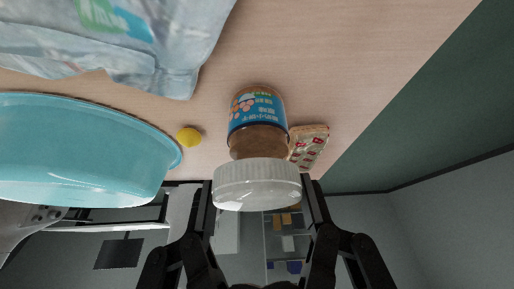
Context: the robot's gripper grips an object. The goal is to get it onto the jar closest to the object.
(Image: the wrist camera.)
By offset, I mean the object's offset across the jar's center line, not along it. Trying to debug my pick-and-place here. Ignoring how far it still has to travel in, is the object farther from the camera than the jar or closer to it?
Closer

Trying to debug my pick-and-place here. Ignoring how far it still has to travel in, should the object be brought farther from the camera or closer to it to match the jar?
Farther

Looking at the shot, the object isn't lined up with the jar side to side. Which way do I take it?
Right

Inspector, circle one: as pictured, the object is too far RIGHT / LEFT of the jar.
Left
